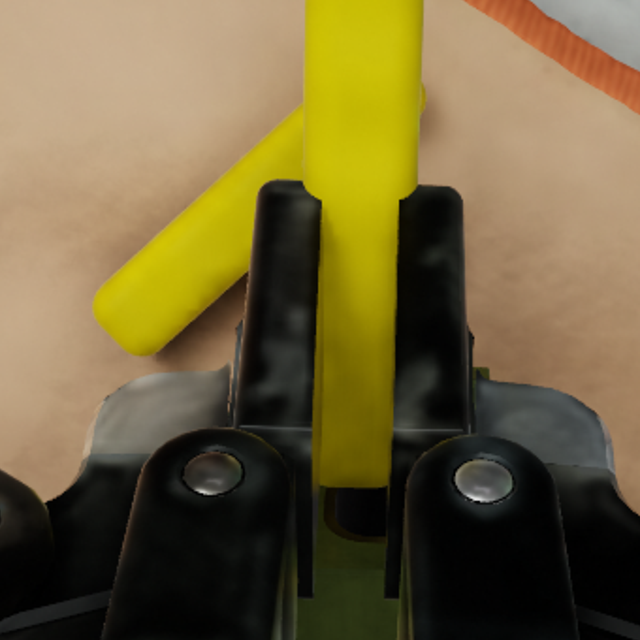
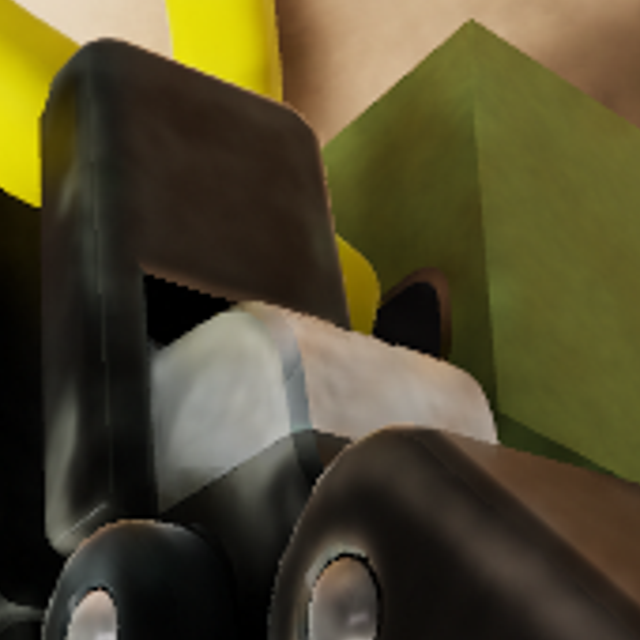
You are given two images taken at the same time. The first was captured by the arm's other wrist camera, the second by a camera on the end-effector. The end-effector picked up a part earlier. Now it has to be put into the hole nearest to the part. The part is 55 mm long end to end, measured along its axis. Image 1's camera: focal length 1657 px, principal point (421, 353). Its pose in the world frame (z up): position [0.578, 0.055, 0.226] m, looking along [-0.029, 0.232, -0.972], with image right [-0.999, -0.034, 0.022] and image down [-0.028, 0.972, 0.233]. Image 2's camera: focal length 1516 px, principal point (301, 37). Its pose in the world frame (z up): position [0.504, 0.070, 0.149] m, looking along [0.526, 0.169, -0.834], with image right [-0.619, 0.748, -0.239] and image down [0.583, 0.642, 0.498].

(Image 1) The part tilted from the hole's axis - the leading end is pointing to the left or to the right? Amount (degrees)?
right, 0.1 deg
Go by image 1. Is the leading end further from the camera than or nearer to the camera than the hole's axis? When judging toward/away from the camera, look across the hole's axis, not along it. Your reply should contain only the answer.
further
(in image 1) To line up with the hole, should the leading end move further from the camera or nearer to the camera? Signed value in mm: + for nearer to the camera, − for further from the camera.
+4.1
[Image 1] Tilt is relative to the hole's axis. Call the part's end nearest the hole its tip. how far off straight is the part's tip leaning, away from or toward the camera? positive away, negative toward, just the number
-10.3°
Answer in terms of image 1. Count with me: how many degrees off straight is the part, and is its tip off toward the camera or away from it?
10.3 degrees, toward the camera.
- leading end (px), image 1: (353, 480)
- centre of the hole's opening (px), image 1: (393, 506)
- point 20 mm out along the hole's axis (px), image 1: (399, 337)
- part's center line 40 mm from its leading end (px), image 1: (362, 105)
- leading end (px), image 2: (349, 339)
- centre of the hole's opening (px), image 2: (388, 358)
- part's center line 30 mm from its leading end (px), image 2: (48, 124)
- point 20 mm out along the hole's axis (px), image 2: (176, 246)
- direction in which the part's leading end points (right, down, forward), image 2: [0.77, 0.59, 0.24]
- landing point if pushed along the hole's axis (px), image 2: (352, 341)
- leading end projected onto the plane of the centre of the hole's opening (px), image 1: (352, 483)
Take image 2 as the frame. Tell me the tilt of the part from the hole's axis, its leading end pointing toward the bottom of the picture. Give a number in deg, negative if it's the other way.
+7.2
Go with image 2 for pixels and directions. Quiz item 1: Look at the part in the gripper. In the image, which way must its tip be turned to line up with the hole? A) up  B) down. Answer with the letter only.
A
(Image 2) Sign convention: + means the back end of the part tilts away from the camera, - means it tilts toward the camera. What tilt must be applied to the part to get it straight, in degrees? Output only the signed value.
-7.4
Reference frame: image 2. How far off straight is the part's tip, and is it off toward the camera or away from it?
7.4°, toward the camera
